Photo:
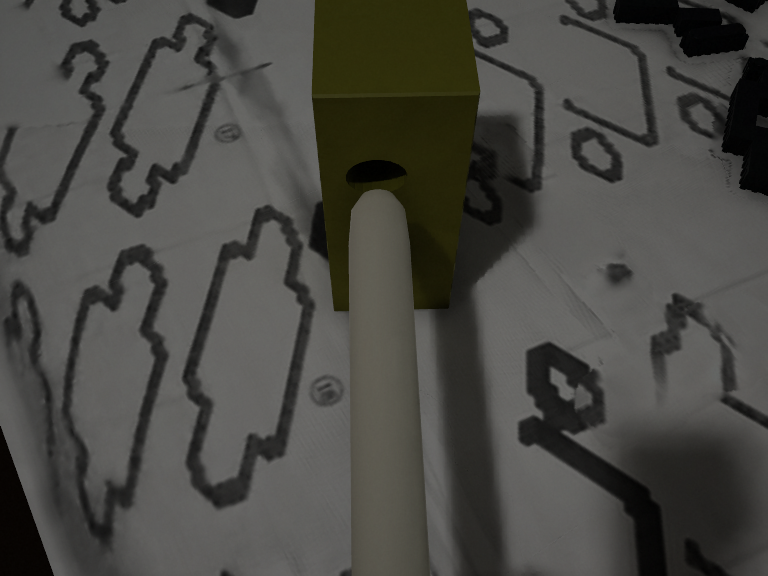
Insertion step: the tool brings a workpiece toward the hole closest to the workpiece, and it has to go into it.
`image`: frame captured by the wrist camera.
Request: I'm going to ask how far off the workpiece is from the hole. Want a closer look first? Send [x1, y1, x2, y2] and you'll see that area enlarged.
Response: [230, 70, 520, 360]
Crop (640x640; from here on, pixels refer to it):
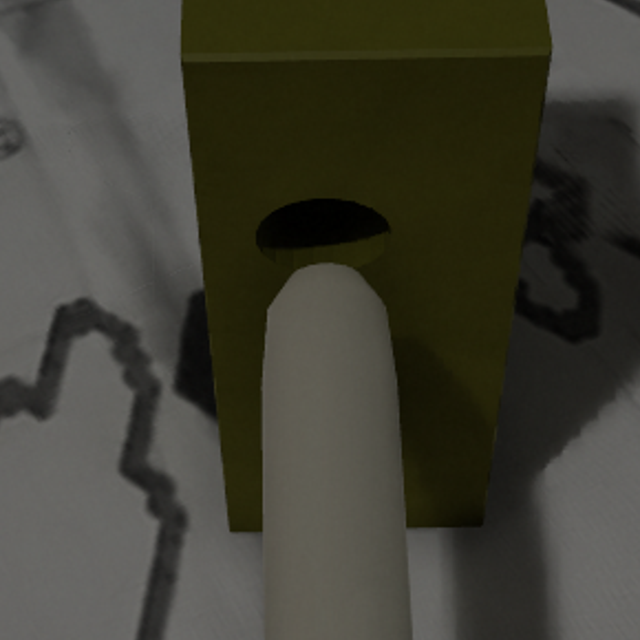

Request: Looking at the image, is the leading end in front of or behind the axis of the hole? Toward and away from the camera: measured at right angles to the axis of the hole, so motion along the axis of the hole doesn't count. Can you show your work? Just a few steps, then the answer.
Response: Leading end at x=325, y=281, hole at x=323, y=236
Gap along the axis ≈ 8.6 mm
Pushed straight in, it lands at x=323, y=214
Its miss has a component of 21.9 px toward the viewer
Scale that way ≈ 6.94 px/mm
Offset = 21.9 / 6.94 = 3.2 mm
Final answer: In front

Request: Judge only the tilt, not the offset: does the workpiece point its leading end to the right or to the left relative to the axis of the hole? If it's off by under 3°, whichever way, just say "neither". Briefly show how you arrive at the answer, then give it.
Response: Leading end at x=325, y=281
30 mm back along its center line: x=335, y=547
If it were straight, that would be at x=334, y=549
The difference has a component of 0.9 px to the right
At about 11.78 px/mm, that's 0.9 / 11.78 = 0.1 mm
Its back end leans asin(0.1 / 30) = 0° that way
Final answer: neither
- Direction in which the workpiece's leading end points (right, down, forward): [-0.03, -0.82, 0.57]
